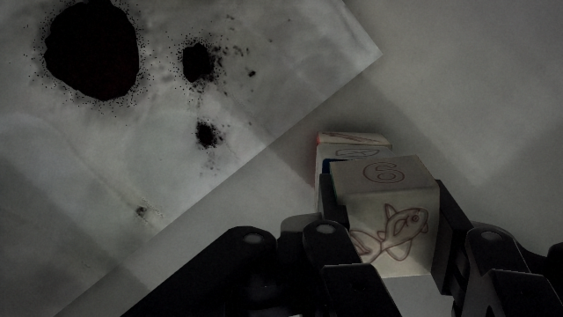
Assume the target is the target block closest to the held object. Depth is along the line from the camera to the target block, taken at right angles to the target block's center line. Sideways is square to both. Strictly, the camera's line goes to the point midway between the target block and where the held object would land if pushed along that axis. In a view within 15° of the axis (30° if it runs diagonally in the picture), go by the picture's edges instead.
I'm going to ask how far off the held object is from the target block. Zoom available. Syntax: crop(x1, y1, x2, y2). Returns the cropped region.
crop(300, 110, 480, 290)
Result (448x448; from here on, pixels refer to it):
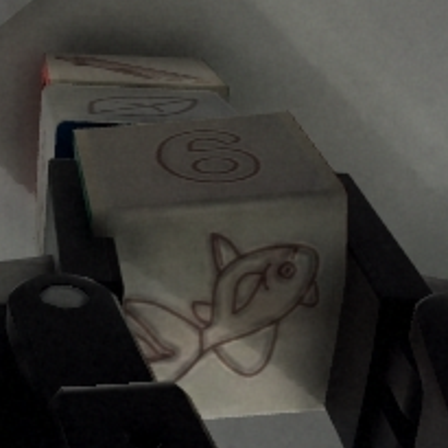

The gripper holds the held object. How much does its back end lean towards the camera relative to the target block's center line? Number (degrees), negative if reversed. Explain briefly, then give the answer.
If it were straight, the held object would be seen about 19° from end-on
It's seen about 25° from end-on
Its back end leans 25 - 19 = 6° further from the camera, so its leading end points nearer to the camera
So: -6

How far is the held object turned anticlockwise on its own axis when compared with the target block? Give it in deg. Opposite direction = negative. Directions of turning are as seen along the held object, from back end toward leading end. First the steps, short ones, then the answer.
Across its leading end, its midline runs from (78, 224) to (287, 207)
Matched to the target block, that would run from (78, 211) to (286, 220)
So it's rolled about 8° anticlockwise
So: 8

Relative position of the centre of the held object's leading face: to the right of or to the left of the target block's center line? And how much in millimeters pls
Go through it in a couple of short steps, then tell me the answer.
Leading end at (182, 215), target block at (152, 224)
Gap along the axis ≈ 1.8 mm
Pushed straight on, it lands at (180, 212)
Its miss has a component of 30.5 px to the right
Scale that way ≈ 6.93 px/mm
Offset = 30.5 / 6.93 = 4.4 mm
So: Right, 4.4 mm

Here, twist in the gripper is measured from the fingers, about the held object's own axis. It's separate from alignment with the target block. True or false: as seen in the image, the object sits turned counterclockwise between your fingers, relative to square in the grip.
True

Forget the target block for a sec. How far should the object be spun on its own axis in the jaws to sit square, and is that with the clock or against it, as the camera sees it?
8 degrees with the clock

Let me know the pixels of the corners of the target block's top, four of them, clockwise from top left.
(55, 120), (265, 130), (246, 324), (43, 314)

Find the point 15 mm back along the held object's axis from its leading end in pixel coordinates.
(201, 261)

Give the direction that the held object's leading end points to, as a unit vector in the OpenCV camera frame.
[0.01, -0.33, 0.94]

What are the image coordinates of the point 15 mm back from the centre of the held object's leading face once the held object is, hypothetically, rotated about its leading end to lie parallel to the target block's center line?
(201, 249)
